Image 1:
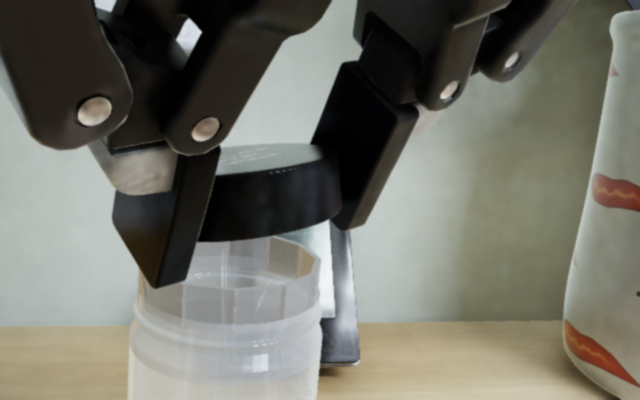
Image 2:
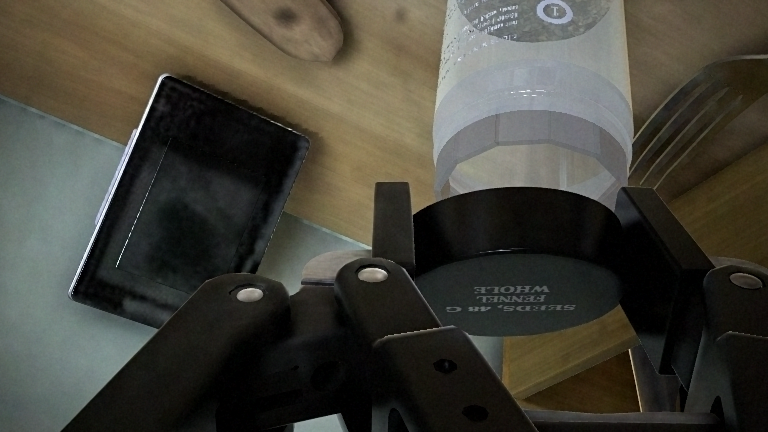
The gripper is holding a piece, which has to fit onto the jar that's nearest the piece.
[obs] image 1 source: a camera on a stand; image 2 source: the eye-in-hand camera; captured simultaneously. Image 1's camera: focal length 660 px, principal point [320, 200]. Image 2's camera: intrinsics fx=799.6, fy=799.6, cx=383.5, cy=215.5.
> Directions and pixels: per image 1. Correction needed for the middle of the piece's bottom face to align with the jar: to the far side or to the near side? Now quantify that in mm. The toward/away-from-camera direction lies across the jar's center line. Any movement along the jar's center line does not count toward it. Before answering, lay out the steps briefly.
Image 1: leading end at [242, 214], jar at [232, 256]
Image 2: leading end at [506, 241], jar at [529, 202]
Let g be the gap along the axis, d the offset away from image 1's camera, and s the offset to the right in image 1
s ≈ 1.7 mm
In image 1 it looks 9.9 mm out along the axis: 0.94 g + 0.33 d = 9.9
In image 2 it looks -4.6 mm across the axis (right is positive): -0.69 d - 0.72 s = -4.6
Solving: g = 8.8 mm, d = 4.9 mm
Answer: near side, 4.9 mm
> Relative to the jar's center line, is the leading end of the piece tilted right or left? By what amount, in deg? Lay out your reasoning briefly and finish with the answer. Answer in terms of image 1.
Leading end at [242, 214]
10 mm back along its center line: [237, 172]
If it were straight, that would be at [244, 172]
The difference has a component of 7.1 px left
At about 4.36 px/mm, that's 7.1 / 4.36 = 1.6 mm
Its back end leans asin(1.6 / 10) = 9° that way, so its leading end points right
Answer: right, 9°
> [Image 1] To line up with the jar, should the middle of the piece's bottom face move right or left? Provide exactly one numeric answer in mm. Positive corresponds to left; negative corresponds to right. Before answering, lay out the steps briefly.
Leading end at [242, 214], jar at [232, 256]
Gap along the axis ≈ 8.8 mm
Pushed straight on, it lands at [240, 249]
Its miss has a component of 7.4 px right
Scale that way ≈ 4.3 px/mm
Offset = 7.4 / 4.3 = 1.7 mm
Answer: 1.7
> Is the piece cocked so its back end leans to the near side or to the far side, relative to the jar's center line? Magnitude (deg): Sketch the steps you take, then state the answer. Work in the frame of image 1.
Leading end at [242, 214]
10 mm back along its center line: [237, 172]
If it were straight, that would be at [244, 172]
The difference has a component of 0.4 px to the far side
At about 0.9 px/mm, that's 0.4 / 0.9 = 0.4 mm
Its back end leans asin(0.4 / 10) = 2° that way, so its leading end points to the near side
Answer: far side, 2°
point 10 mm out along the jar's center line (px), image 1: [234, 214]
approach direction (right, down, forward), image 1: [-0.09, 0.97, 0.24]
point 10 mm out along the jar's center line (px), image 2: [529, 240]
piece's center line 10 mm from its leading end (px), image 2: [509, 284]
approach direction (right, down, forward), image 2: [0.12, -0.81, 0.58]
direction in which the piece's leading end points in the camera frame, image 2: [0.01, -0.89, 0.46]
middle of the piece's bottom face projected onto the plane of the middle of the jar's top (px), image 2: [508, 208]
